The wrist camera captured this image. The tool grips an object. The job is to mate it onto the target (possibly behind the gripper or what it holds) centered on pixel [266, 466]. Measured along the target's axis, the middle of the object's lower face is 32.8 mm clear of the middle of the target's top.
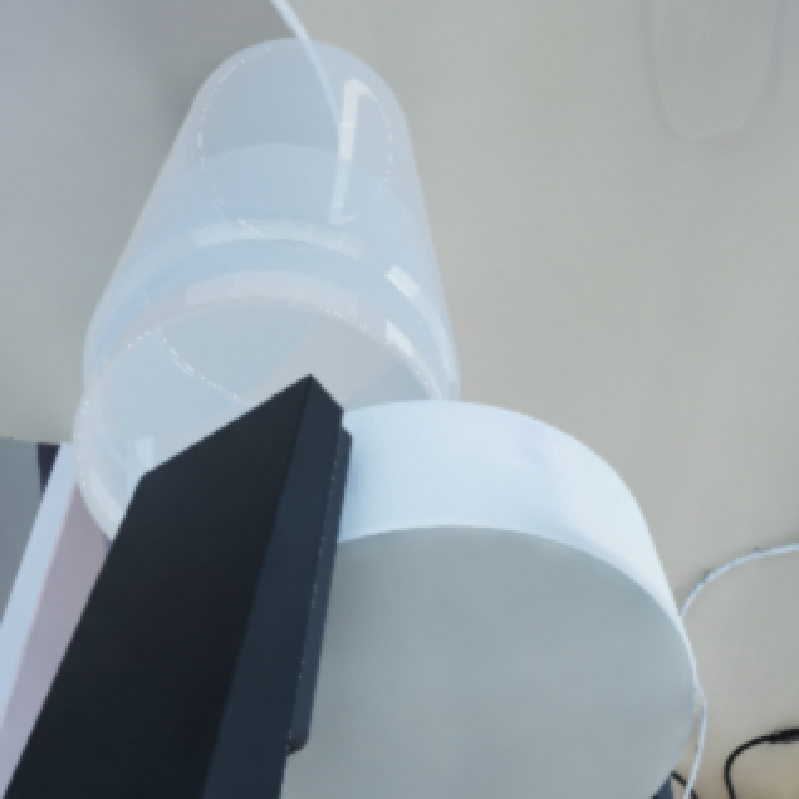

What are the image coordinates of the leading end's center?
[421, 597]
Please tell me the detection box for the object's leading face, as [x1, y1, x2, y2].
[184, 398, 651, 754]
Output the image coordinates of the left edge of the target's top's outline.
[71, 464]
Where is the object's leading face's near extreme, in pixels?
[434, 397]
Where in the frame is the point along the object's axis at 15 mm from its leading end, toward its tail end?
[428, 671]
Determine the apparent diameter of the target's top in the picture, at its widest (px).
381 px
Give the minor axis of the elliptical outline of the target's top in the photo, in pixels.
307 px
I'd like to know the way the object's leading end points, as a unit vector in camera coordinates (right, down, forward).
[-0.08, -0.54, 0.84]
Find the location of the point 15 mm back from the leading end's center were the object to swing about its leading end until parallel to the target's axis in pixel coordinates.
[427, 671]
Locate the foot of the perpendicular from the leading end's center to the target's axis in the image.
[252, 596]
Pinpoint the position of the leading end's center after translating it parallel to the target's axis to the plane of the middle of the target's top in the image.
[410, 468]
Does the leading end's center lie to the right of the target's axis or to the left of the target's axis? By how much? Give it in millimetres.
Right, 24.7 mm
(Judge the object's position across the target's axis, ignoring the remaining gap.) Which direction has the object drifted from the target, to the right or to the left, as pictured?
It has drifted to the right.
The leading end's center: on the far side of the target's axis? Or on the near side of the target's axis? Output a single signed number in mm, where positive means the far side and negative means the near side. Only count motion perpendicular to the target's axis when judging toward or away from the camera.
0.2
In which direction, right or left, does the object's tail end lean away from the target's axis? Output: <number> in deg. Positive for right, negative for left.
0
